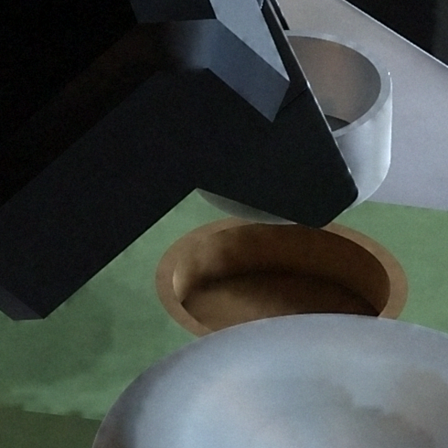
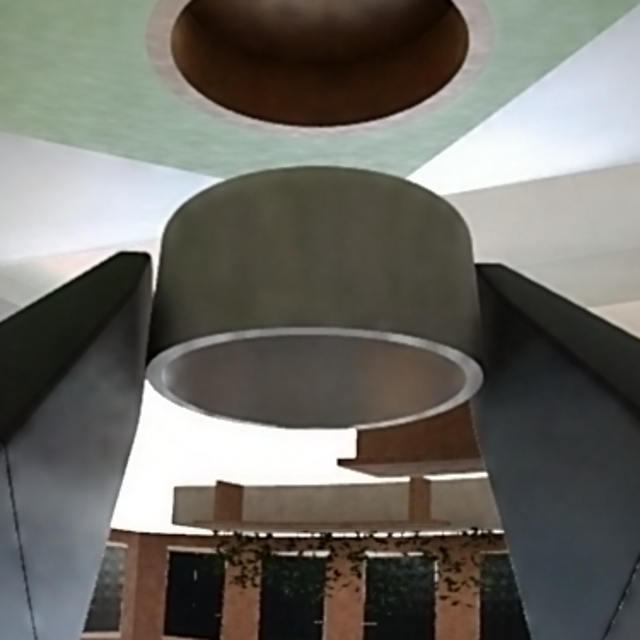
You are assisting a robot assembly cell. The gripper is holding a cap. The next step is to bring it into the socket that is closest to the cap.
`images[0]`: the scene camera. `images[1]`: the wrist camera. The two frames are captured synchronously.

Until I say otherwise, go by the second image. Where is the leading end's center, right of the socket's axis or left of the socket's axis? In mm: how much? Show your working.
Leading end at (317, 237), socket at (320, 54)
Gap along the axis ≈ 26.6 mm
Pushed straight in, it lands at (318, 55)
Its miss has a component of 2.1 px left
Scale that way ≈ 7.32 px/mm
Offset = 2.1 / 7.32 = 0.3 mm
=> left, 0.3 mm

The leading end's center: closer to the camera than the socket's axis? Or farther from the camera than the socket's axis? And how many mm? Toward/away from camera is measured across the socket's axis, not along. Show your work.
The second image: leading end at (317, 237), socket at (320, 54)
The first image: leading end at (288, 170), socket at (282, 282)
Let g be the gap along the axis, d the offset away from the second image's camera, and s the offset to the right in the second image
s ≈ -0.3 mm
In the second image it looks 22.3 mm out along the axis: 0.84 g + 0.55 d = 22.3
In the first image it looks 0.2 mm across the axis (right is positive): 0.94 d - 0.33 s = 0.2
Solving: g = 26.5 mm, d = 0.1 mm
=> farther, 0.1 mm

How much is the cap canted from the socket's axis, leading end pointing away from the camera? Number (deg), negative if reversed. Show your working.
If it were straight, the cap would be seen about 69° from end-on
It's seen about 63° from end-on
Its back end leans 69 - 63 = 6° closer to the camera, so its leading end points farther from the camera
=> +6
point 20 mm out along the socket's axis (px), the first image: (286, 198)
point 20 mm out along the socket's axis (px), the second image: (320, 188)
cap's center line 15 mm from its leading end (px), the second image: (315, 353)
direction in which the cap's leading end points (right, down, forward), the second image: [0.07, -0.86, 0.50]
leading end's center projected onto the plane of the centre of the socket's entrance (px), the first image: (282, 283)

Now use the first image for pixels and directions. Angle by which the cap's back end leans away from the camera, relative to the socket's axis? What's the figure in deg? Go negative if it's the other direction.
-2

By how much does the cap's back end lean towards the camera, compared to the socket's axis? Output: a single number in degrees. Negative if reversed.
+2
